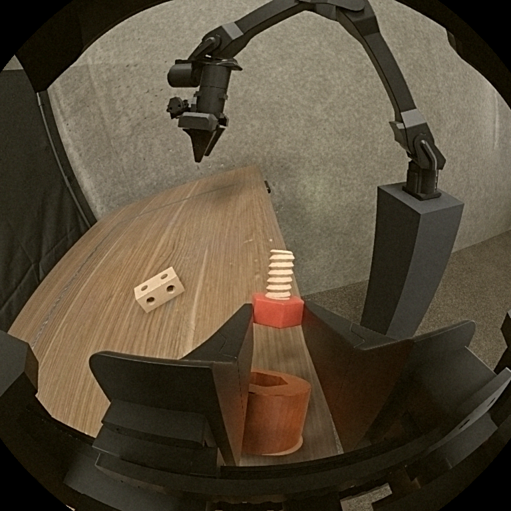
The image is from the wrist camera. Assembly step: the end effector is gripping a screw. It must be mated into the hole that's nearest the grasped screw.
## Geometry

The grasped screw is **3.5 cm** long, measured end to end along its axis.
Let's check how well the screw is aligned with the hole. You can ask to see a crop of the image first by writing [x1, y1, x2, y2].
[160, 200, 410, 450]
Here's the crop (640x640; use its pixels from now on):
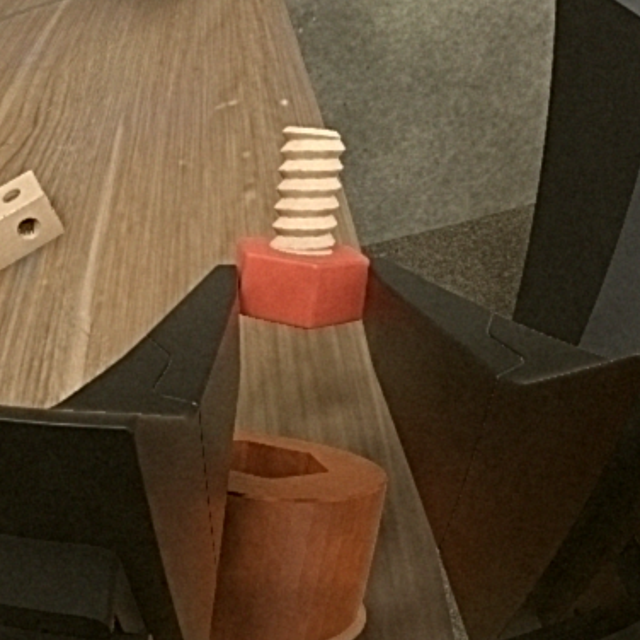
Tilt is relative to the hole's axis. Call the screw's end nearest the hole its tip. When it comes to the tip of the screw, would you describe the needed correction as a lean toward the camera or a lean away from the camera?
Toward
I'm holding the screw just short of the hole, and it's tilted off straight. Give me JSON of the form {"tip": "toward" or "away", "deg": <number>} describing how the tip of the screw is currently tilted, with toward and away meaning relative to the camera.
{"tip": "away", "deg": 18}
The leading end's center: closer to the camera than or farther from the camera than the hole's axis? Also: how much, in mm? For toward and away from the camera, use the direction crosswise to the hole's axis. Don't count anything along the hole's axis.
closer, 10.9 mm
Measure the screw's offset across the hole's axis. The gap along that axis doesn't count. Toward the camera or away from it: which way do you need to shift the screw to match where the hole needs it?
Away
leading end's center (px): (294, 308)
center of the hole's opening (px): (256, 457)
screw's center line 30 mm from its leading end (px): (311, 156)
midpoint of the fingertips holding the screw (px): (289, 286)
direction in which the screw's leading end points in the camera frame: [-0.10, 0.99, -0.01]
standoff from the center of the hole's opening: 33.7 mm
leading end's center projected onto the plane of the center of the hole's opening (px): (269, 471)
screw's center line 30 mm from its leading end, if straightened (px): (313, 163)
